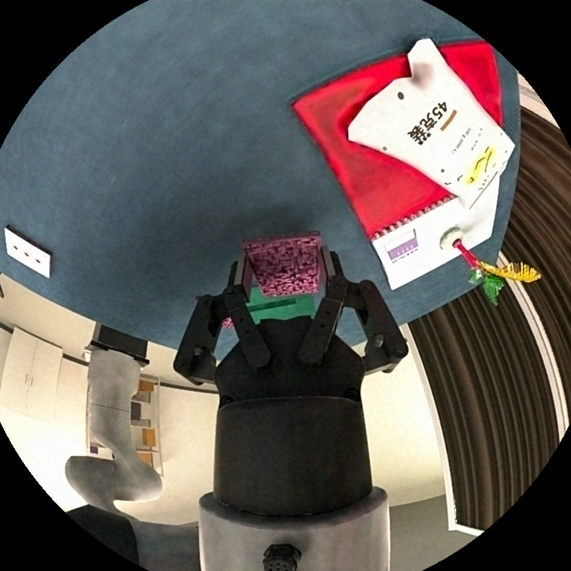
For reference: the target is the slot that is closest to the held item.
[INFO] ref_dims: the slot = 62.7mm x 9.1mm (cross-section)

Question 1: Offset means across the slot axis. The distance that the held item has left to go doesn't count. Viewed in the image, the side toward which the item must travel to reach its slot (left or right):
Left
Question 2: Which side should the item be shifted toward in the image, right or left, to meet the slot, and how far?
Left, 25.0 mm
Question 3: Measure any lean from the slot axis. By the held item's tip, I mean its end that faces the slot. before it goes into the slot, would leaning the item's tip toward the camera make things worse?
no
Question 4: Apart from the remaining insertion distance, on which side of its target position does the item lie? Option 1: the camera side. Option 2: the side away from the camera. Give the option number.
1
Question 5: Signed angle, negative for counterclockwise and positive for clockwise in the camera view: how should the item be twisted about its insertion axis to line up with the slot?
-6°
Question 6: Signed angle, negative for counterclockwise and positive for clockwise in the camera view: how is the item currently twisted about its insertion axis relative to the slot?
6°
